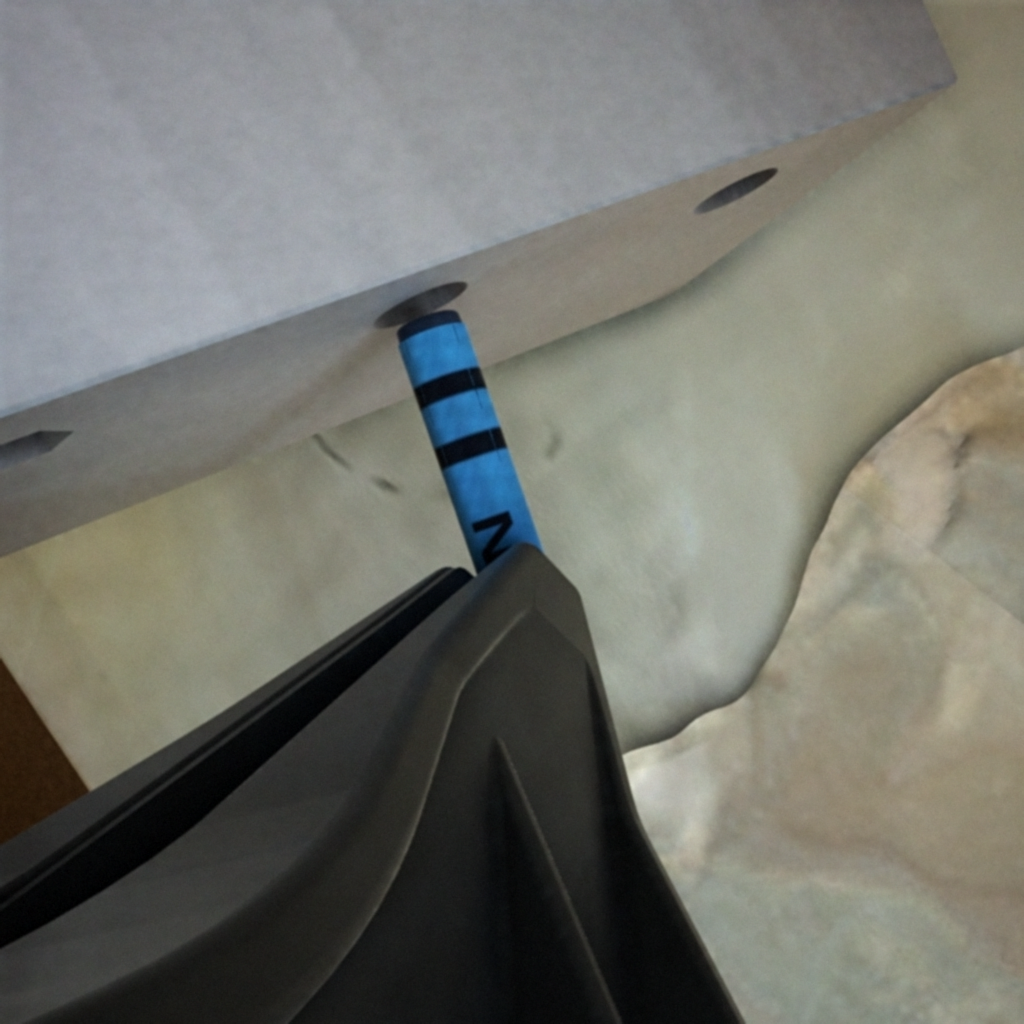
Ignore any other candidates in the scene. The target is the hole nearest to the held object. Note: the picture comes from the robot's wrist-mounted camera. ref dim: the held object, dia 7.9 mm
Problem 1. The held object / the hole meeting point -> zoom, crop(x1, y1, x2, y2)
crop(250, 240, 560, 550)
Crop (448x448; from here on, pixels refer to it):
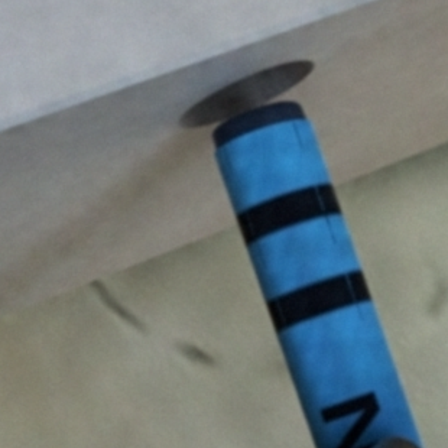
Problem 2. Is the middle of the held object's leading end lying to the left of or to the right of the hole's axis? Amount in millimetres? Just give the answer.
Left, 0.1 mm
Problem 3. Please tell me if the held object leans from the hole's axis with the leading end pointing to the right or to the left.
Right
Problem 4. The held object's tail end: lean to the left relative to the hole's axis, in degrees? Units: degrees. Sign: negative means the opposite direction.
+5
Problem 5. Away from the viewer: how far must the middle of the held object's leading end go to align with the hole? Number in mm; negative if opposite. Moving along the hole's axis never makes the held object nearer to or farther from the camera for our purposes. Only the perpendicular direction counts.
+0.6
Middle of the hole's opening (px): [246, 94]
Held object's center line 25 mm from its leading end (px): [360, 422]
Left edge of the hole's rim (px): [178, 125]
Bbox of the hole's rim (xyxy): [177, 60, 314, 128]
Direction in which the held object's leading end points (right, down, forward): [-0.33, -0.94, 0.01]
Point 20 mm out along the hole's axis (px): [352, 330]
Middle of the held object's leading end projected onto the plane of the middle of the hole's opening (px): [244, 94]
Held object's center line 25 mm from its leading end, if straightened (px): [388, 411]
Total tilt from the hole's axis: 5°
